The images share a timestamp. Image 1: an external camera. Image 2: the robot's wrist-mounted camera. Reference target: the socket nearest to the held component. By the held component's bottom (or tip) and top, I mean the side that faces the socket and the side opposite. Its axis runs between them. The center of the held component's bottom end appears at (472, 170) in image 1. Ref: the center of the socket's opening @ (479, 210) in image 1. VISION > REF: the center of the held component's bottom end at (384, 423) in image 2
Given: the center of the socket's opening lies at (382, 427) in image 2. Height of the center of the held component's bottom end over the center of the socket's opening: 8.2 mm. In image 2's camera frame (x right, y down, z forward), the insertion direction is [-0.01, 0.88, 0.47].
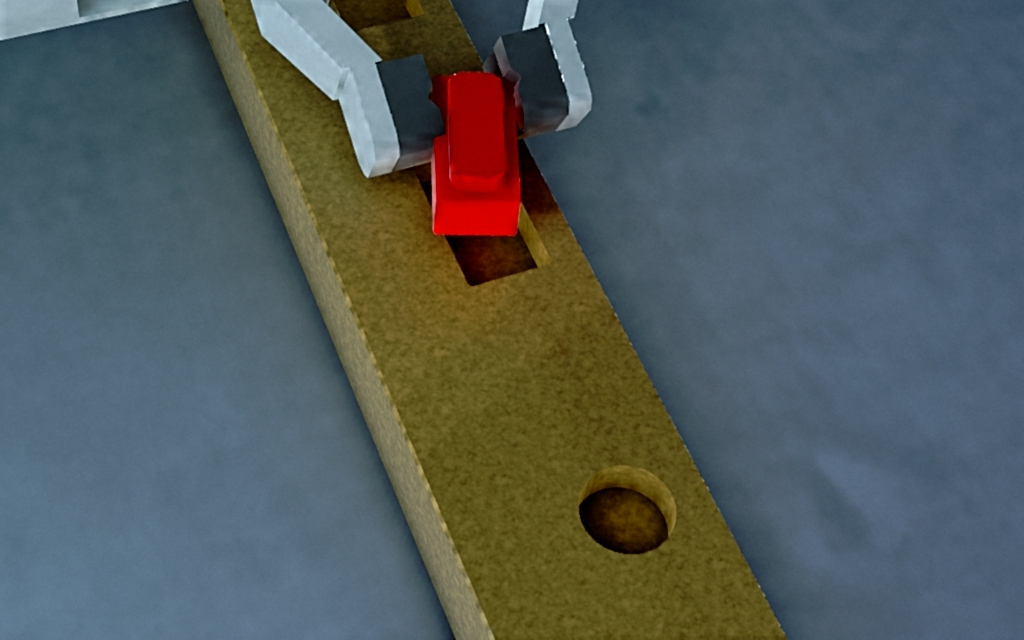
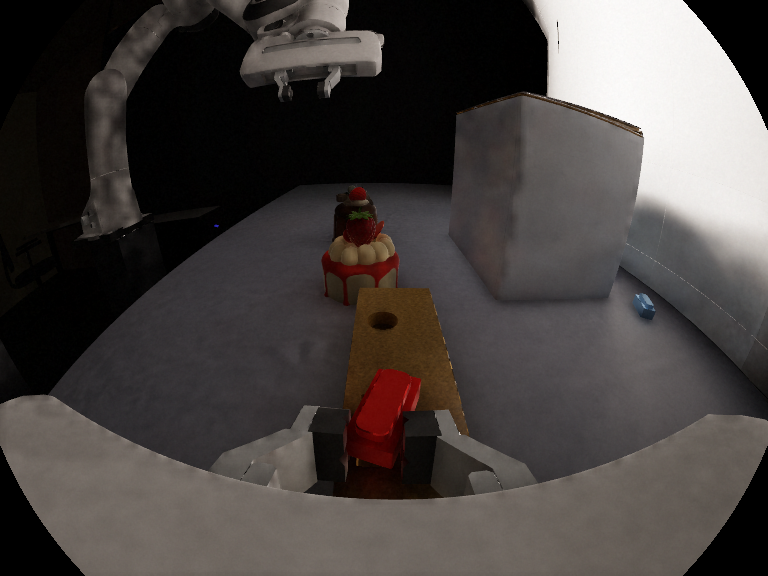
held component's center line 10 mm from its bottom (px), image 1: (475, 137)
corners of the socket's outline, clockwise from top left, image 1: (409, 160), (489, 139), (552, 262), (469, 287)
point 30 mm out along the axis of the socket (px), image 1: (491, 110)
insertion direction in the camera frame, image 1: [-0.09, 0.55, 0.83]
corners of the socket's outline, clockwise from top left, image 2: (360, 394), (404, 394), (409, 466), (356, 466)
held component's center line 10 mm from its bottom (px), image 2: (385, 406)
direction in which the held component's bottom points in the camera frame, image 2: [-0.01, 0.88, 0.48]
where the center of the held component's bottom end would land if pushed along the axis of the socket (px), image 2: (384, 436)
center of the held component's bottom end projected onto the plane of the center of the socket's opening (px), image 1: (469, 196)

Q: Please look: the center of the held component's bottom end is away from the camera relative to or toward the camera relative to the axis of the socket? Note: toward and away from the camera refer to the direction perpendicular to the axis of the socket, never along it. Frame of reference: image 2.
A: toward

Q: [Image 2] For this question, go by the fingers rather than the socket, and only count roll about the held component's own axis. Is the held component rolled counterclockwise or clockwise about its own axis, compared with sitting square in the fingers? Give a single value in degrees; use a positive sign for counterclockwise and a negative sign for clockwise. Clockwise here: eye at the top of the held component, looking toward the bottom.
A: -19

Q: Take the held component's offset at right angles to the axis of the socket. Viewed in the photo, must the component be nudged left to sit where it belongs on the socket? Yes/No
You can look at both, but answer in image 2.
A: Yes

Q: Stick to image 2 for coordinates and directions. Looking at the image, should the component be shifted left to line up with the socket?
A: Yes

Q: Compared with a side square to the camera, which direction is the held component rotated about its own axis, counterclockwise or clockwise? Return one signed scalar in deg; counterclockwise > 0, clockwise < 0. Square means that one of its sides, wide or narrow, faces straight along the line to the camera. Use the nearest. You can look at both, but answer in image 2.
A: -19

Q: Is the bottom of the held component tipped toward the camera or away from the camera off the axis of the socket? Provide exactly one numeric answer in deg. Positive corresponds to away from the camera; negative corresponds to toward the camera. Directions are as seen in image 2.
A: 1

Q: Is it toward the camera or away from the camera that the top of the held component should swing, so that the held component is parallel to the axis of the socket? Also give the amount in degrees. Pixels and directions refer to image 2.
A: away, 1°

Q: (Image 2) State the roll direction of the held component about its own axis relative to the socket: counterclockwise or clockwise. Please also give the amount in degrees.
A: clockwise, 20°

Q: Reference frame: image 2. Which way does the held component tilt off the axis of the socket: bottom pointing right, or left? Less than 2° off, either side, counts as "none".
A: none
